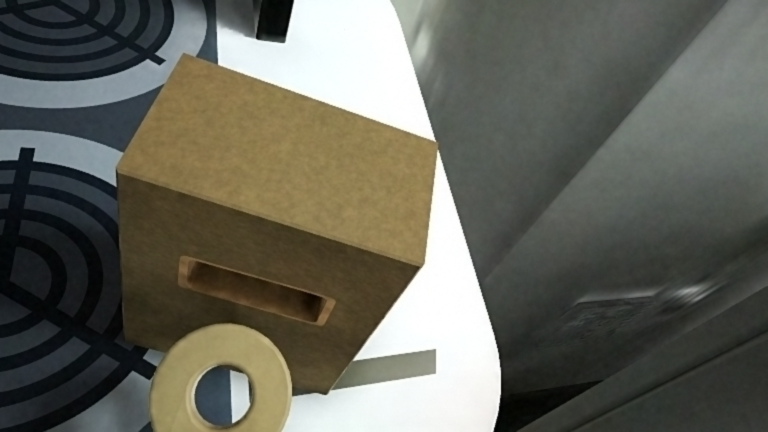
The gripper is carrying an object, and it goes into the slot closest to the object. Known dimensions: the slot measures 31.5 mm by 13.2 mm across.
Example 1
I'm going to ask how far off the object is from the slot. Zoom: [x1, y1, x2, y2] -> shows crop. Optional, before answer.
[130, 192, 370, 432]
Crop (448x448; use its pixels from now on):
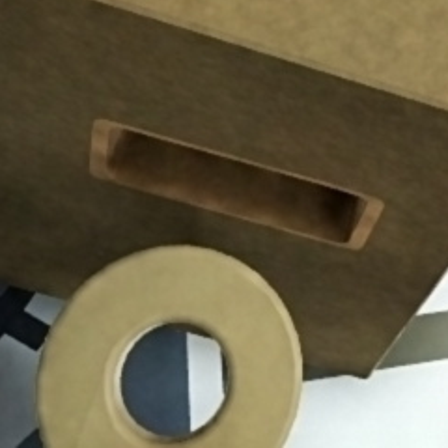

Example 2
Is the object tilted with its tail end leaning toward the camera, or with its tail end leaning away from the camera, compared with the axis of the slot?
away

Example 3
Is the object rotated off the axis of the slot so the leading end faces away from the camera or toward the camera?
toward
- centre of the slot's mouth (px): (235, 187)
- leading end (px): (211, 251)
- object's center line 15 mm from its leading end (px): (171, 379)
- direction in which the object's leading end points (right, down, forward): [0.24, -0.93, 0.29]
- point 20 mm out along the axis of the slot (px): (185, 341)
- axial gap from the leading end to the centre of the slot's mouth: 8.1 mm
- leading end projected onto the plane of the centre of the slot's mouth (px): (230, 192)
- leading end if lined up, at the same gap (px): (216, 246)
